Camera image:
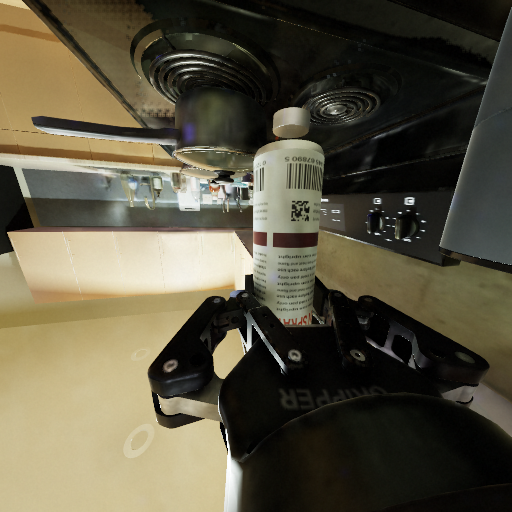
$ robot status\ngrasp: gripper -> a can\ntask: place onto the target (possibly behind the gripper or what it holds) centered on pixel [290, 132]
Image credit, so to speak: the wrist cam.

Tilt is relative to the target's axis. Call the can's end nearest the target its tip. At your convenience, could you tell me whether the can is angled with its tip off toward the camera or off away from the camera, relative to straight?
Away
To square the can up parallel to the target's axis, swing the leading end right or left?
right
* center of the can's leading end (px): [288, 153]
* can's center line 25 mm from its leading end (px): [286, 188]
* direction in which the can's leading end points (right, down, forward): [0.01, -0.98, -0.20]
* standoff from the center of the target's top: 13.2 mm
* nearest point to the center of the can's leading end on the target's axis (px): [288, 152]
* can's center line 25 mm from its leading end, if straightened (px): [285, 188]
